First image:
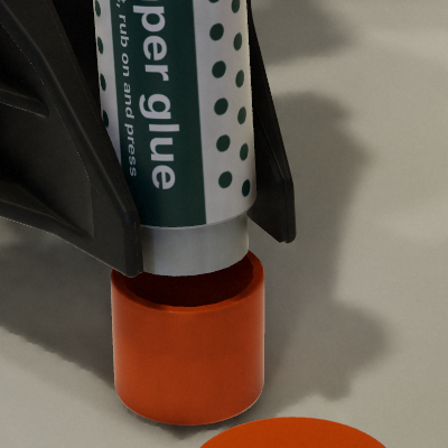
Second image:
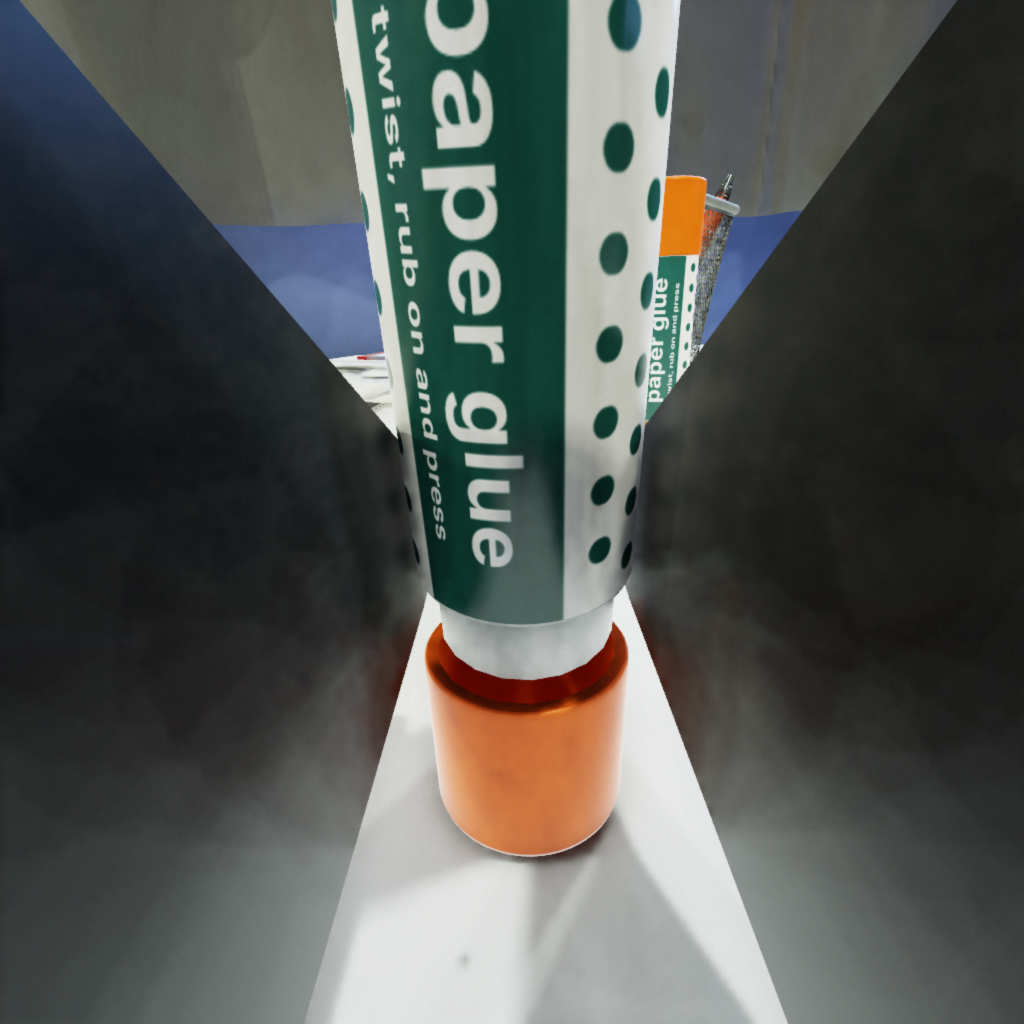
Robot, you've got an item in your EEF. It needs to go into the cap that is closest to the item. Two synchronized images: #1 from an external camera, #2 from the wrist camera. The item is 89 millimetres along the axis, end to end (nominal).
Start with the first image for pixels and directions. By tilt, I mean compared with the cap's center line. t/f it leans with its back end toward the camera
false
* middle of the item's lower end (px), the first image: (185, 250)
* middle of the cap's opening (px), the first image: (187, 272)
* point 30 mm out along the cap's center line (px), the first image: (185, 130)
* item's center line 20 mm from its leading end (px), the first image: (179, 150)
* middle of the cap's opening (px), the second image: (525, 642)
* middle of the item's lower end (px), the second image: (526, 615)
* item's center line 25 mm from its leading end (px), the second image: (520, 449)
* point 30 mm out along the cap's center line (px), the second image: (520, 437)
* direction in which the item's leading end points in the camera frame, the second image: [0.04, 0.86, 0.50]
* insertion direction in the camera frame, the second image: [0.03, 0.92, 0.39]
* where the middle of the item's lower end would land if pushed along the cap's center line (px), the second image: (527, 643)
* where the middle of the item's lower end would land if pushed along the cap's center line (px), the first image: (186, 271)
